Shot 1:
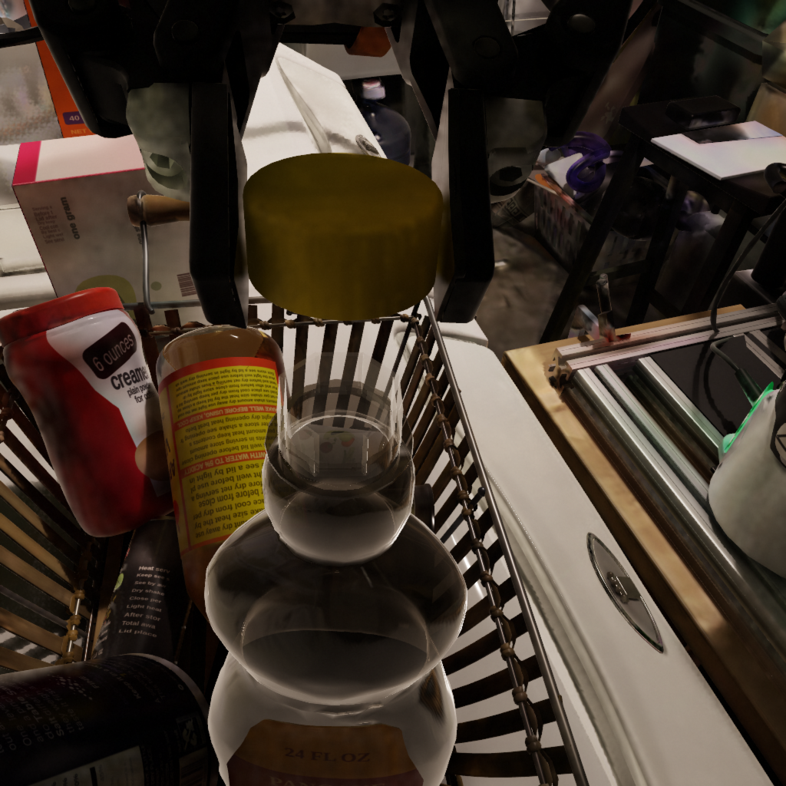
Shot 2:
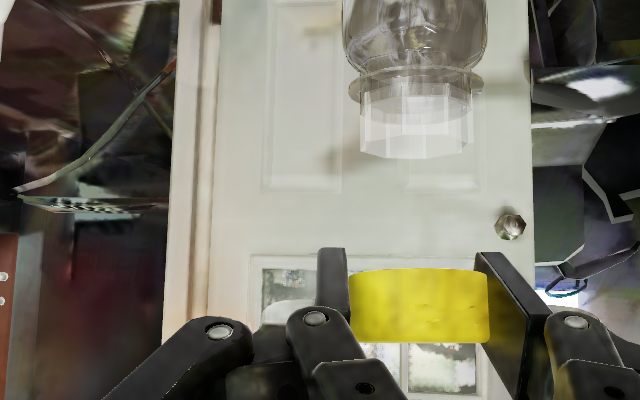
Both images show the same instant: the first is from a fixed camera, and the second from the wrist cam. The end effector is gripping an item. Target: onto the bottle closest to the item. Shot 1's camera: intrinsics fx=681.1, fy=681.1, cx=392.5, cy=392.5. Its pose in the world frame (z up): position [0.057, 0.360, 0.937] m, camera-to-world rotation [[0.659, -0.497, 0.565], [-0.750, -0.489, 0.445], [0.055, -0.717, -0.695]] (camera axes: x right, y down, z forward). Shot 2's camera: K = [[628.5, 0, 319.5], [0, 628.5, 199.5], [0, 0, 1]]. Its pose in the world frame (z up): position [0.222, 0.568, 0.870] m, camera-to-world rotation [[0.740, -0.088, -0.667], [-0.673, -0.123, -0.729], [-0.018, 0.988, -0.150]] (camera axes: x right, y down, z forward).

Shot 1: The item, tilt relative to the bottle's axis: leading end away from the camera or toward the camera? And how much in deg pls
toward, 5 deg

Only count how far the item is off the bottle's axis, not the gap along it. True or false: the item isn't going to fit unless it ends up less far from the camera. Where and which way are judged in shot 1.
False

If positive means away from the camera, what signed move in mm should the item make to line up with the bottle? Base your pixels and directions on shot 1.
+1.6 mm

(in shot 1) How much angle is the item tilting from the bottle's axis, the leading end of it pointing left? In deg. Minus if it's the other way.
1
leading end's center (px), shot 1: (342, 270)
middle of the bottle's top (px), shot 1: (340, 391)
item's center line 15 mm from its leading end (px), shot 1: (343, 192)
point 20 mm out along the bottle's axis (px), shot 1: (340, 319)
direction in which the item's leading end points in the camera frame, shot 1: [-0.06, 0.77, 0.63]
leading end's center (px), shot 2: (416, 276)
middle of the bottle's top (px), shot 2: (415, 147)
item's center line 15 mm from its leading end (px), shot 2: (418, 337)
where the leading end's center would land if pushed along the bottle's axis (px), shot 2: (415, 149)
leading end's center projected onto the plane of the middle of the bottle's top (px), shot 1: (342, 396)

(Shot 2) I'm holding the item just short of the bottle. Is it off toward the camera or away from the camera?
It's off away from the camera.

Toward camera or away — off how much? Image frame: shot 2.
1.6 mm away from the camera.
